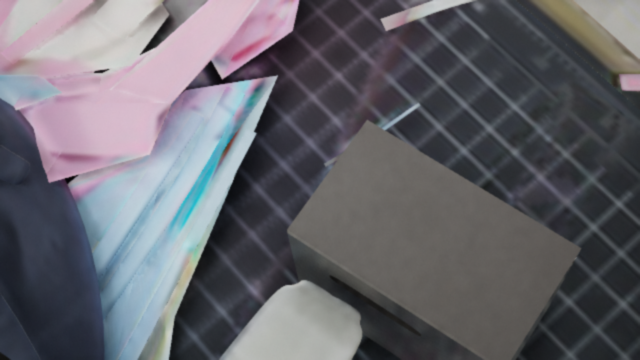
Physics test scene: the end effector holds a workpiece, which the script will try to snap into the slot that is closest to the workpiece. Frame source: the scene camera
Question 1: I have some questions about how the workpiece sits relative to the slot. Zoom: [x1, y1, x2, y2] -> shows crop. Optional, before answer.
[230, 70, 520, 360]
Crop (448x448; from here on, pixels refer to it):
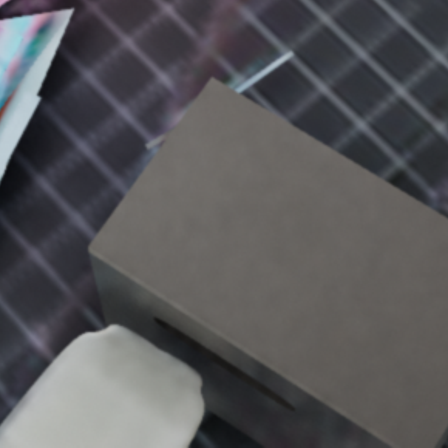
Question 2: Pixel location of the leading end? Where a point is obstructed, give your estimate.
(159, 349)
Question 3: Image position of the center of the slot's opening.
(223, 363)
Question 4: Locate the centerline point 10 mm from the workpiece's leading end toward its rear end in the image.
(123, 397)
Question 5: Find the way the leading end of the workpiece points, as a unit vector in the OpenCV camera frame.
[0.54, -0.67, 0.51]
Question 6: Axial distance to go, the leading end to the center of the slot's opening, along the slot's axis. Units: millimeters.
3 mm
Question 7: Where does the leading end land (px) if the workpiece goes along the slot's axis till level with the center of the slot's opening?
(172, 330)
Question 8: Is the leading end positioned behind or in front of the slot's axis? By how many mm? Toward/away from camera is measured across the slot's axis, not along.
2 mm behind
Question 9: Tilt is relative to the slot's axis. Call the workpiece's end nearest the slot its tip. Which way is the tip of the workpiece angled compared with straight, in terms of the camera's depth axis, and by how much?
Away from the camera, 15°
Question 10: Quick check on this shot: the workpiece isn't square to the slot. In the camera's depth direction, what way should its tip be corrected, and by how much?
Toward the camera, 15°
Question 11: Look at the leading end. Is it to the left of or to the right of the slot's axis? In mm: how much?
9 mm left
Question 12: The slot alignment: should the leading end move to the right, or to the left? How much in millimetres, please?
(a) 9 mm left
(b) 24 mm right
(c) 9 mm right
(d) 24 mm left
c
